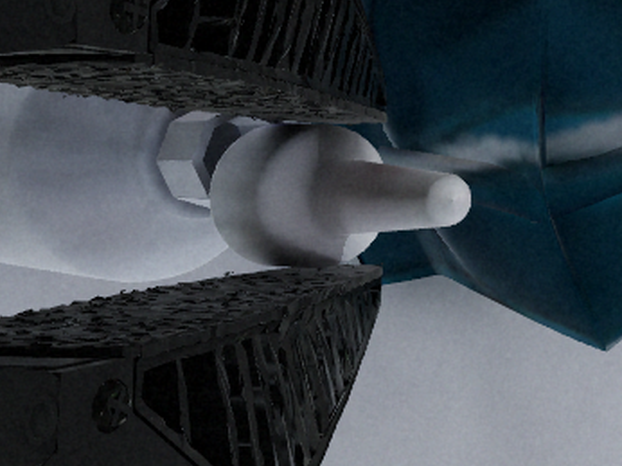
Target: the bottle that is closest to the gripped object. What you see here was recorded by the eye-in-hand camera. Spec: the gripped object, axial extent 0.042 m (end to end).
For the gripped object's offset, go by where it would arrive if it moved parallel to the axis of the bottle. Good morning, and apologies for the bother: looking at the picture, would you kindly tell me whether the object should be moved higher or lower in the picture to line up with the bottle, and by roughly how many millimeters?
Higher, by 4.9 mm
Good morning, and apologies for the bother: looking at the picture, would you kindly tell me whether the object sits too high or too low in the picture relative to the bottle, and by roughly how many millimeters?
Too low, by 4.9 mm
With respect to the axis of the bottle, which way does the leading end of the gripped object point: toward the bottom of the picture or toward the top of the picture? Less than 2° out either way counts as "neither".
neither
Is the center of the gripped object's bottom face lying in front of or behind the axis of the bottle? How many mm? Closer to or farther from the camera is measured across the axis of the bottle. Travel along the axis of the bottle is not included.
3.0 mm behind
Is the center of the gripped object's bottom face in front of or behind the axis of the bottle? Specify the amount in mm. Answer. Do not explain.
3.0 mm behind
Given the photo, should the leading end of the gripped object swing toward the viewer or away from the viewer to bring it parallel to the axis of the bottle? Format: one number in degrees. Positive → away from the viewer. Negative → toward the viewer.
1
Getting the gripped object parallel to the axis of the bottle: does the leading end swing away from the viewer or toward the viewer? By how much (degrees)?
1° away
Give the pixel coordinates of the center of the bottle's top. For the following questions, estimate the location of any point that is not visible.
[245, 157]
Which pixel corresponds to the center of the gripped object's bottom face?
[276, 194]
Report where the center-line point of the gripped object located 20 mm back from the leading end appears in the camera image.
[352, 196]
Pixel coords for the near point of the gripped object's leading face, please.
[205, 192]
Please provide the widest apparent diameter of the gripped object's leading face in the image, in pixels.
144
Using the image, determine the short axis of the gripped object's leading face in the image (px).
133
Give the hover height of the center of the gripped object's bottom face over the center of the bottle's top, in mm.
3.6
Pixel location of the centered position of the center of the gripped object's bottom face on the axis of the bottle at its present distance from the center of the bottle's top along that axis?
[257, 157]
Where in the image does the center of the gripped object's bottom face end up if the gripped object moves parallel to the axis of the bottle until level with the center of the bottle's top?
[263, 193]
